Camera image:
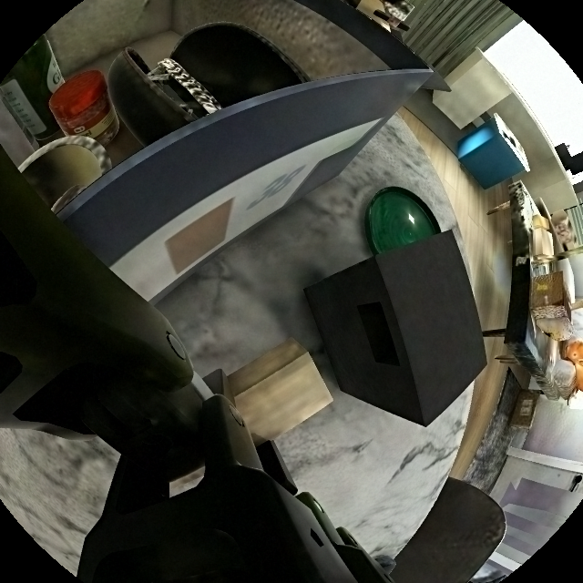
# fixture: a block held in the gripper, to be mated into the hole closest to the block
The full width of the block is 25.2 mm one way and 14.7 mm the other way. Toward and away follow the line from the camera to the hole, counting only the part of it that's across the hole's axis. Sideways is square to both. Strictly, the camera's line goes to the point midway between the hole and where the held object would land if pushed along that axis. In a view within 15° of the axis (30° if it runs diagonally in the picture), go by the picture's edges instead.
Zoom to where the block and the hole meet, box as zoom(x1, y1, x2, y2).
zoom(190, 240, 490, 540)
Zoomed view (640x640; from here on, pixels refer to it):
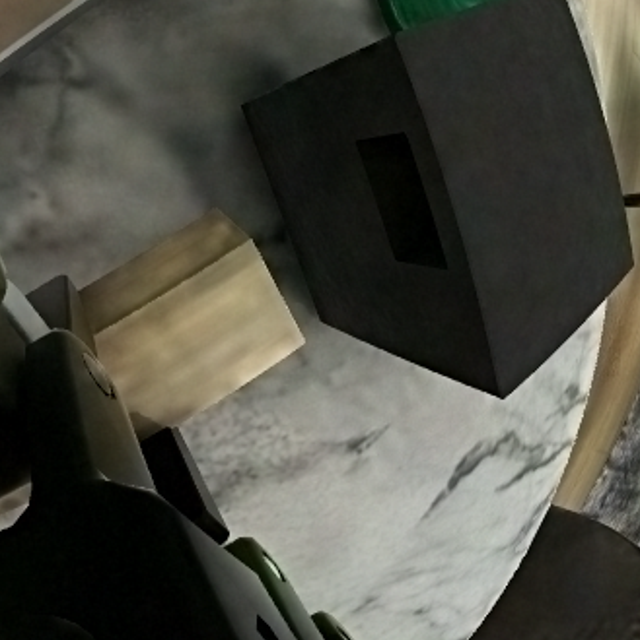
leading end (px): (262, 276)
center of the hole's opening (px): (400, 202)
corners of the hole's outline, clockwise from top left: (354, 140), (405, 132), (448, 270), (395, 260)
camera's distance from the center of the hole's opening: 10.7 cm
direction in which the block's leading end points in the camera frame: [0.84, -0.49, 0.24]
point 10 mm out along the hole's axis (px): (361, 224)
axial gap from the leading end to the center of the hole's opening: 33 mm
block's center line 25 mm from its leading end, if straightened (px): (126, 336)
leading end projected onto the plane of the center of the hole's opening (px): (405, 201)
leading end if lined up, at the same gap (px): (259, 276)

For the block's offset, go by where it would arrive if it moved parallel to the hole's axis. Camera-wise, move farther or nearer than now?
Farther

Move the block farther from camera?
Yes

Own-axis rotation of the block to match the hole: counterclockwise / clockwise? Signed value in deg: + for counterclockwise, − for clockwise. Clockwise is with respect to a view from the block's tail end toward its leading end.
+18

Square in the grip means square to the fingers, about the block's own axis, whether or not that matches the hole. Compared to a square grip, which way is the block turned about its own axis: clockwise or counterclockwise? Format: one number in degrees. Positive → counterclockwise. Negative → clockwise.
-11

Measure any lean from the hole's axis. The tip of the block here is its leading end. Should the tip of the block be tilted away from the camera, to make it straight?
Yes

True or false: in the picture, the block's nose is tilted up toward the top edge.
True

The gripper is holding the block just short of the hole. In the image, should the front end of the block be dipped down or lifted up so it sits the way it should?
down
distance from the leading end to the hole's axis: 2 mm
